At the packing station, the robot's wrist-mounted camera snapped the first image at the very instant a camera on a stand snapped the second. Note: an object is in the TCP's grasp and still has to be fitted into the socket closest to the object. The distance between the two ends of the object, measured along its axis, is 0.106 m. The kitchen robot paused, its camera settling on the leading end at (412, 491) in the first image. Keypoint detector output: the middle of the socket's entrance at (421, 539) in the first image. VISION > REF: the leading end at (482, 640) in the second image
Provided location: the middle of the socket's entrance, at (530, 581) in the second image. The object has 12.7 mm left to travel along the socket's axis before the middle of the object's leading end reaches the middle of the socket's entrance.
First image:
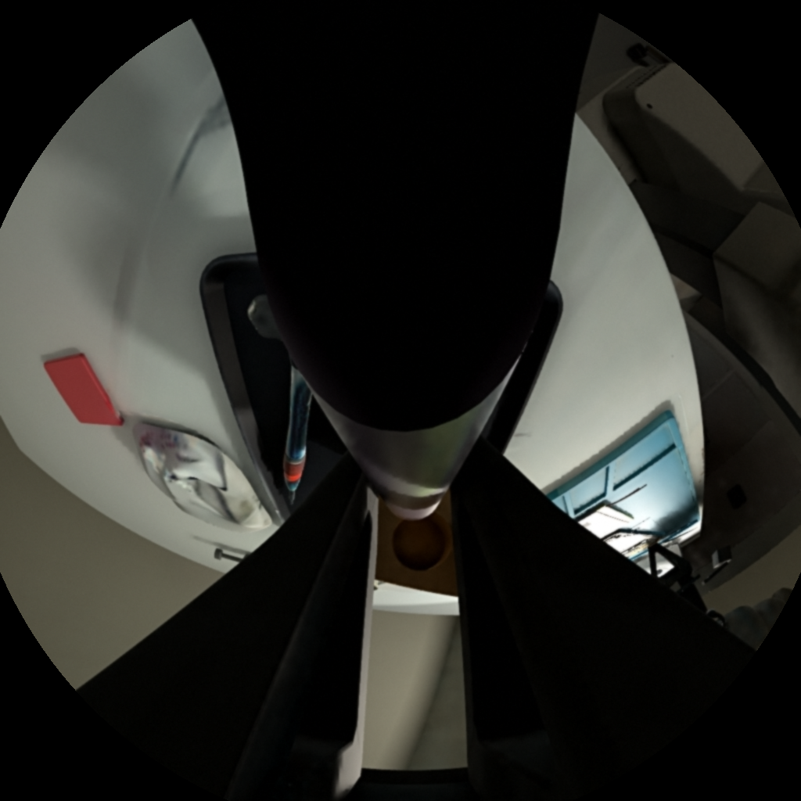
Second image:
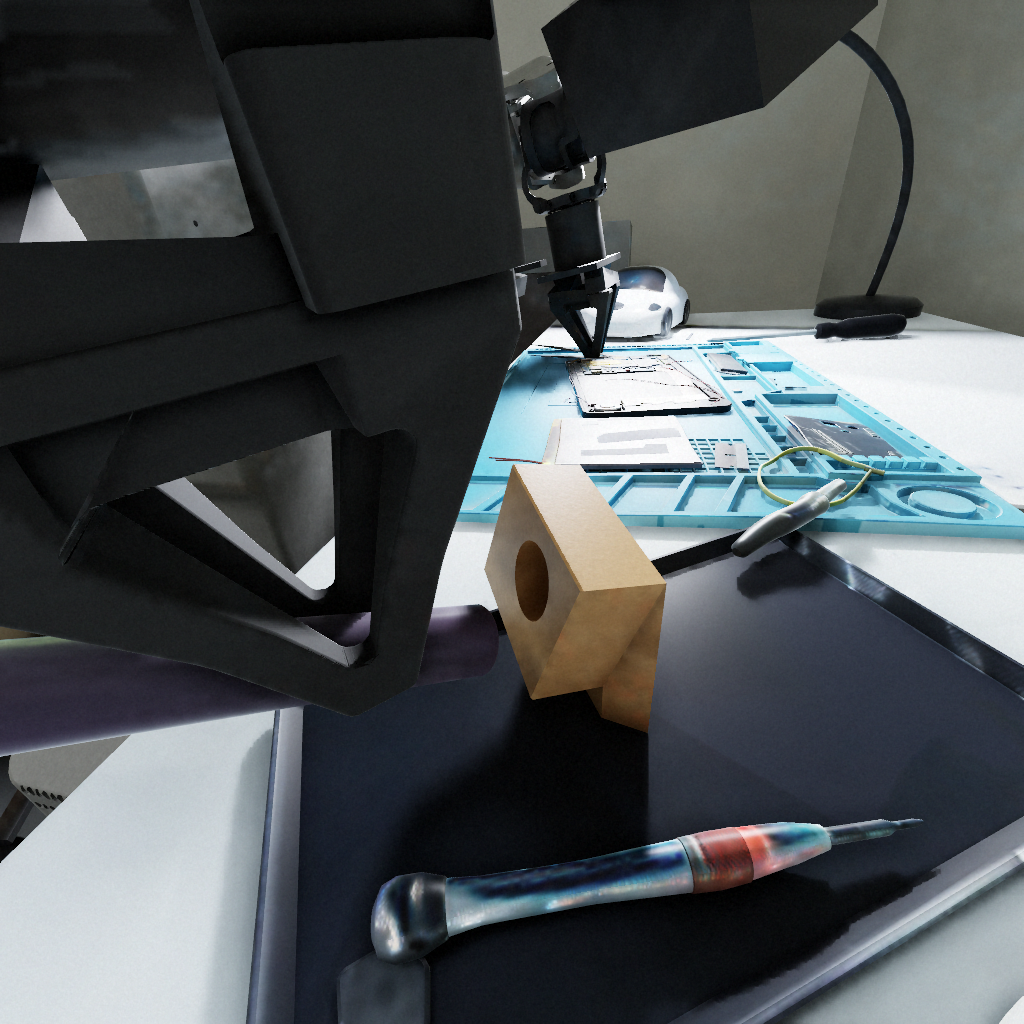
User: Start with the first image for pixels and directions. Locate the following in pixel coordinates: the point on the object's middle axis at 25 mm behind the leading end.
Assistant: (411, 472)

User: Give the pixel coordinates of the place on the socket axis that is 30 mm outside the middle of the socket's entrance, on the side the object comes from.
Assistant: (441, 522)

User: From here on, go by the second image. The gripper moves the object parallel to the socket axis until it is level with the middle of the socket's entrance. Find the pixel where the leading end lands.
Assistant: (529, 633)

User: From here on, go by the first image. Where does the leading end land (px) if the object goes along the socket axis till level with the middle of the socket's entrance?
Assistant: (407, 502)

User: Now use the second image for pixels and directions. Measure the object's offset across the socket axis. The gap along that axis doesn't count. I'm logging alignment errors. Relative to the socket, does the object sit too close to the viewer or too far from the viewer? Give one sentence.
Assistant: It sits too far from the viewer.

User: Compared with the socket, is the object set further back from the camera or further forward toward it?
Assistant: Further back

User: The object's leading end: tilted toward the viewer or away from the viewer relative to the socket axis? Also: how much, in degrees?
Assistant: 10° away

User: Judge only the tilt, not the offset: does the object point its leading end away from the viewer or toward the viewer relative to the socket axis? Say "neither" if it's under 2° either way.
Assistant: away

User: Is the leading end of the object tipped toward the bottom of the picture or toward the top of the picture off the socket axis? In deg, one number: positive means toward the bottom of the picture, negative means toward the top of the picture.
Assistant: 1

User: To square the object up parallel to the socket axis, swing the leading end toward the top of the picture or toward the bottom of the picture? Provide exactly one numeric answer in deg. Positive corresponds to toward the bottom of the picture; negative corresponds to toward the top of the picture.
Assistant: -1
